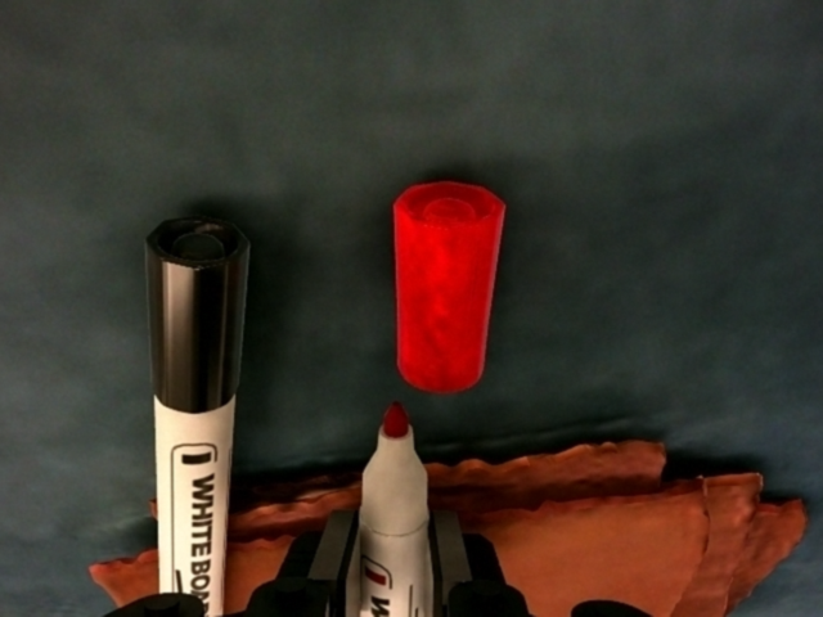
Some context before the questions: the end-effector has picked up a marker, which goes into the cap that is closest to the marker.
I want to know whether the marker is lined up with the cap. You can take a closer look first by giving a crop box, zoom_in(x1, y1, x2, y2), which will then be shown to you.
zoom_in(290, 250, 560, 520)
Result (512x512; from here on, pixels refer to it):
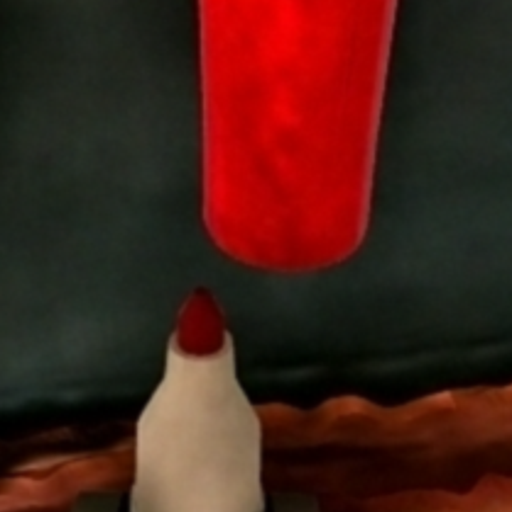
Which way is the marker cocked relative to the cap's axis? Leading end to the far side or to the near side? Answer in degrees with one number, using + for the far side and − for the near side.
7
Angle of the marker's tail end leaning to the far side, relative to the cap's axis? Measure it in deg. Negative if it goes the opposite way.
-7
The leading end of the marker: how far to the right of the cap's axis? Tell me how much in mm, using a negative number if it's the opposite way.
-7.7
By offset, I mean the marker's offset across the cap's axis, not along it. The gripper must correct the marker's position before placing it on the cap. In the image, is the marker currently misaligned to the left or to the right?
To the left
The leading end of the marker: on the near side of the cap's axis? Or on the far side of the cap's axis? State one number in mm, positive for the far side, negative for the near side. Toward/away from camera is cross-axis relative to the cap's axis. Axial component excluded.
2.4
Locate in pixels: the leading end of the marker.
(202, 291)
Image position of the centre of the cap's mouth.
(286, 220)
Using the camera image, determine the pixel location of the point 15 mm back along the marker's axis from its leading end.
(199, 412)
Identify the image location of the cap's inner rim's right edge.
(357, 223)
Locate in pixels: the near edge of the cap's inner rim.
(286, 266)
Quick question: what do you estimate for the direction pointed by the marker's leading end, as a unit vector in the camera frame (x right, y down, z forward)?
[0.03, -0.90, -0.44]
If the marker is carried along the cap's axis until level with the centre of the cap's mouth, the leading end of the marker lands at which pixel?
(203, 202)
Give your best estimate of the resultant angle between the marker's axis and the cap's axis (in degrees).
7
